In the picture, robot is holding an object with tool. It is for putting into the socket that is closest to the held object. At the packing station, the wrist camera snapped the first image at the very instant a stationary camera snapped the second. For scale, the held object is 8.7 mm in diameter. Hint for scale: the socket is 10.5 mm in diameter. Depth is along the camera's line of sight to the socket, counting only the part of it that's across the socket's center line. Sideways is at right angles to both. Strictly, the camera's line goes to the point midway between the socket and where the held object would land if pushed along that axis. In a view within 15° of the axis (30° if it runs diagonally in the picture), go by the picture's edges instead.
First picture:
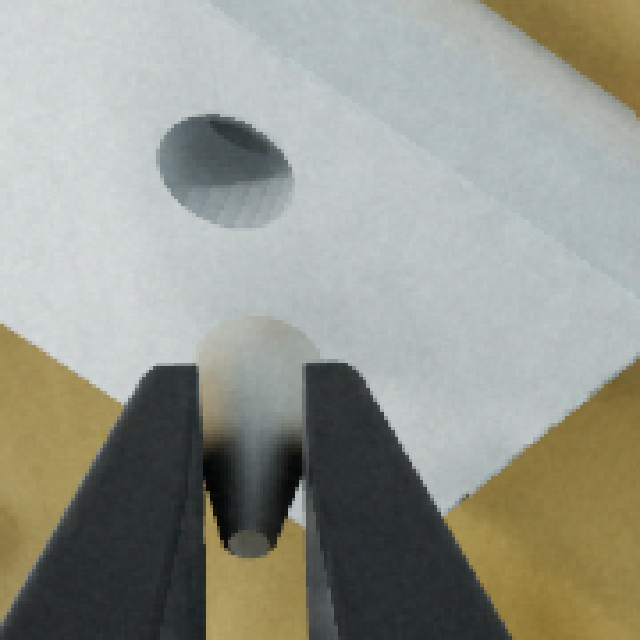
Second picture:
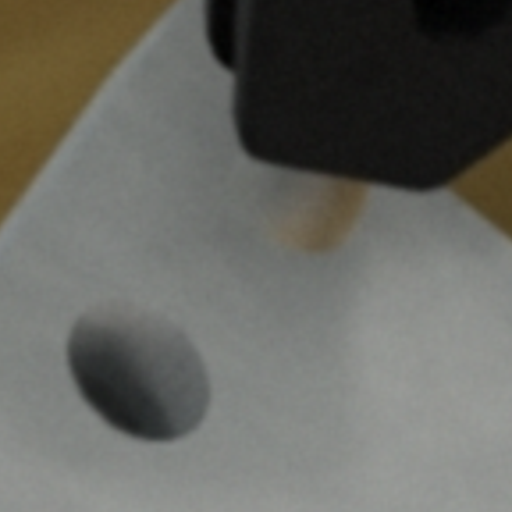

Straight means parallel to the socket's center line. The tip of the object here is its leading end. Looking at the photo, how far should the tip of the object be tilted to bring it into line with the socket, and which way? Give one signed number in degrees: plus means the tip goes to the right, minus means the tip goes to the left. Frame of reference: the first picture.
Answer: 12°

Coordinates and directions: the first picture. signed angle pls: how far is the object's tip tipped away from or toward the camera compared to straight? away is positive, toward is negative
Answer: +8°

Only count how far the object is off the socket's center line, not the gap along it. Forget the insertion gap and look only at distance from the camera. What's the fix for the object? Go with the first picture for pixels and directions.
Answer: Move it toward the camera.

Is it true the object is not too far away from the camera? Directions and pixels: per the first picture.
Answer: No

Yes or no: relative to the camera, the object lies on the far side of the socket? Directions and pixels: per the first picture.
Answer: Yes

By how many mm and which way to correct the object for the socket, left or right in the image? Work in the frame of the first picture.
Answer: 7.3 mm left

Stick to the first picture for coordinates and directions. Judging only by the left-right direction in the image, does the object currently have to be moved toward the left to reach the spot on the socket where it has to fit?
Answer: Yes

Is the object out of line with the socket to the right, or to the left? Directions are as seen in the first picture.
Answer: right
